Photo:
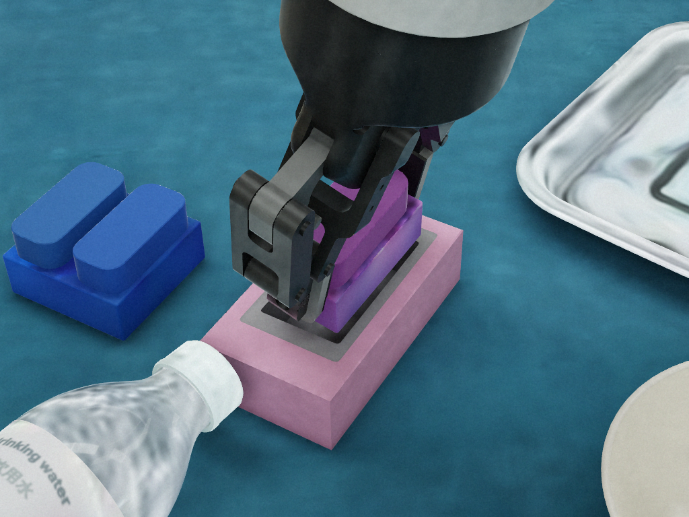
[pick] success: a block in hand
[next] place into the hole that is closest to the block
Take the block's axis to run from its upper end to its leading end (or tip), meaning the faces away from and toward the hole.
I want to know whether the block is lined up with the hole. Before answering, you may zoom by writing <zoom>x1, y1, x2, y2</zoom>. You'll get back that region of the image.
<zoom>240, 170, 520, 450</zoom>
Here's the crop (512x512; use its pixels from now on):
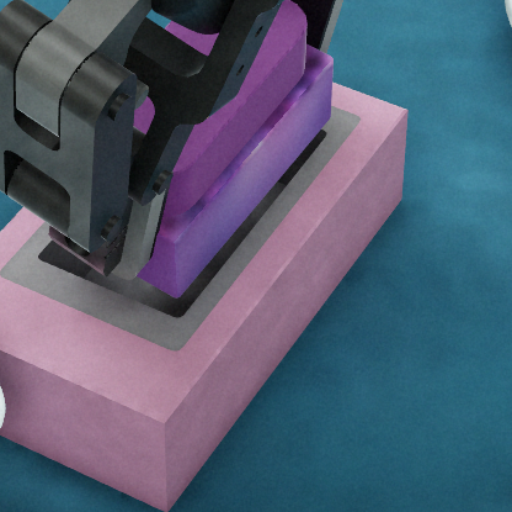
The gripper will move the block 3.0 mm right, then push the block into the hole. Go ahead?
No. That move goes the wrong way. Swing the block's upper end 8° away from the camera, pivoting on its leading end. Turn it 4° counterclockwise, as seen from its upper end. Shift the block 3.0 mm left. Then slide it straight in.
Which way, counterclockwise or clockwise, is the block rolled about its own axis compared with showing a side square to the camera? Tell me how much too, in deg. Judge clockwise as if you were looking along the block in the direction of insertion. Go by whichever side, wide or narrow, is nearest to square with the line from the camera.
35° clockwise
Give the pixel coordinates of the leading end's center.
(200, 176)
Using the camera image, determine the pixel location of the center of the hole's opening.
(187, 193)
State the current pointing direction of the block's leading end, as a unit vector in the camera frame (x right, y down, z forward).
[0.01, 0.63, 0.78]
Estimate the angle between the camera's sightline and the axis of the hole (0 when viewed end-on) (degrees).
46
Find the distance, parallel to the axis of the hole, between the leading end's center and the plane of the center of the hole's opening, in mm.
4.8 mm
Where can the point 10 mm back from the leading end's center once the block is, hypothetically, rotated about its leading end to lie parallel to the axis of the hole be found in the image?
(200, 143)
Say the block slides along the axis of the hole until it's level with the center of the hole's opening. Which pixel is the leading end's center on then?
(201, 192)
